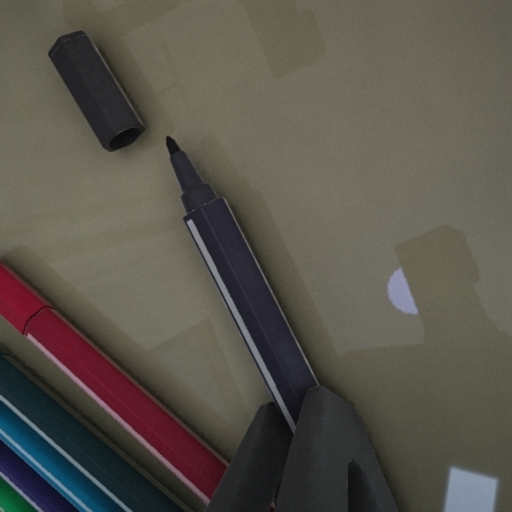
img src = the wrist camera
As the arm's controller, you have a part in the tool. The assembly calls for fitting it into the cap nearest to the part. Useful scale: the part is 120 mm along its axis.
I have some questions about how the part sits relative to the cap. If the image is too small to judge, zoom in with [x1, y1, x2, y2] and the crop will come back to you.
[20, 10, 310, 300]
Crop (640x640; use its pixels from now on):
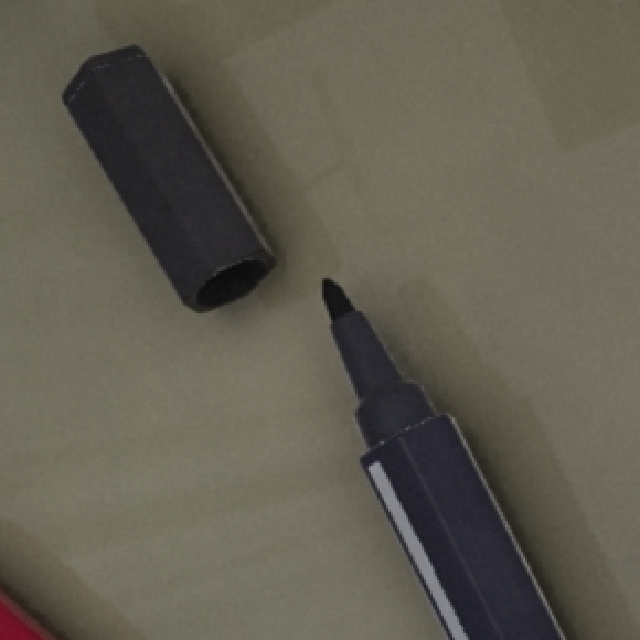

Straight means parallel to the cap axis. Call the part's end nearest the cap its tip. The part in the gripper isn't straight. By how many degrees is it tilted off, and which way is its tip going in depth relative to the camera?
5°, tip toward the camera

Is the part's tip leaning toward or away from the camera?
It's leaning toward the camera.

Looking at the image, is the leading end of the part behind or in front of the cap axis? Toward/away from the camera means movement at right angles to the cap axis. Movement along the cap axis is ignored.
in front

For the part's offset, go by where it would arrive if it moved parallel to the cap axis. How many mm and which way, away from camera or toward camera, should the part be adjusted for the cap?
9 mm away from the camera.

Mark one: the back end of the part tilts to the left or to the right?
left

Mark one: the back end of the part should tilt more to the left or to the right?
right

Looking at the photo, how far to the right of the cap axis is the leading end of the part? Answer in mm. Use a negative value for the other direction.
8

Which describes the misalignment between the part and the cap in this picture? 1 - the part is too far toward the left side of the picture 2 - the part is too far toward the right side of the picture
2
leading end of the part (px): (324, 277)
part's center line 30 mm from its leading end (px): (462, 550)
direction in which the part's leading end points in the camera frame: [-0.45, -0.89, 0.01]

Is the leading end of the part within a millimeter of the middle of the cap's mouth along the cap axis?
no
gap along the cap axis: 8 mm
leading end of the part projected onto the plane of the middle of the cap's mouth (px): (285, 213)
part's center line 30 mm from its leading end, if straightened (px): (482, 537)
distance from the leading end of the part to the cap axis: 12 mm
